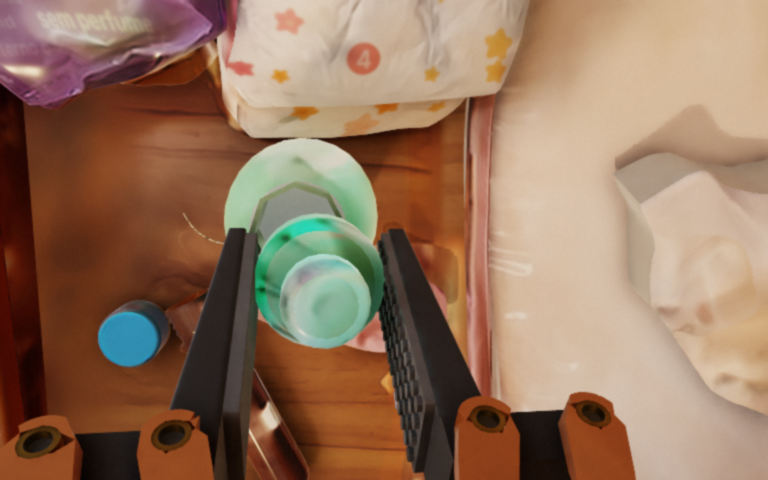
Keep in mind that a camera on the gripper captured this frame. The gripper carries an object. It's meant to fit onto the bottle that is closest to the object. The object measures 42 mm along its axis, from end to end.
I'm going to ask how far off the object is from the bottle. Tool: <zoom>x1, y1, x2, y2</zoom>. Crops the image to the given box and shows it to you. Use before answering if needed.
<zoom>180, 140, 430, 390</zoom>
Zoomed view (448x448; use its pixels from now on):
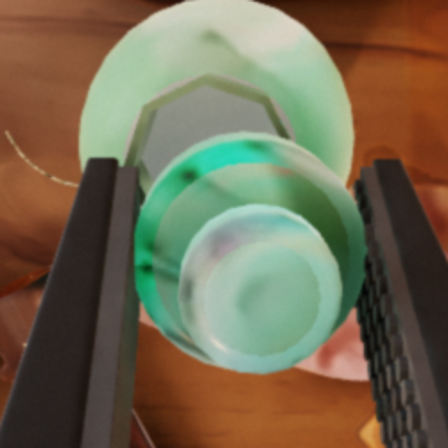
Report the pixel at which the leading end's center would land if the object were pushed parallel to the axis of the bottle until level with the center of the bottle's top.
[247, 230]
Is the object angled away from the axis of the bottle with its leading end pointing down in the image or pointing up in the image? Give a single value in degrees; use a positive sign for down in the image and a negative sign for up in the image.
1
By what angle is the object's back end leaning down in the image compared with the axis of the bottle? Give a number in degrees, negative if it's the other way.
-1
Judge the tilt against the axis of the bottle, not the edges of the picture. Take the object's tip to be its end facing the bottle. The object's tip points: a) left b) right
a
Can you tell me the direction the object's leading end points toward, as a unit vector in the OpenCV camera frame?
[-0.16, -0.12, 0.98]
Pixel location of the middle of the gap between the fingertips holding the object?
[247, 222]
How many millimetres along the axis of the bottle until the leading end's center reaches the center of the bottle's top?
Hard to tell from nearly end-on: about 0 to 16 mm. A look from the side would settle it.
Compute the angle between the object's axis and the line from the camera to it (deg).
10°
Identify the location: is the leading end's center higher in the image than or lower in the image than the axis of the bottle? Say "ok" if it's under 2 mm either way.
lower
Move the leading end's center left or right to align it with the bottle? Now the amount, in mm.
left, 5.6 mm
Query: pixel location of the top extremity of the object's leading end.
[245, 131]
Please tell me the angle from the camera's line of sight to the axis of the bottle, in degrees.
7°
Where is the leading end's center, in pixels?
[246, 237]
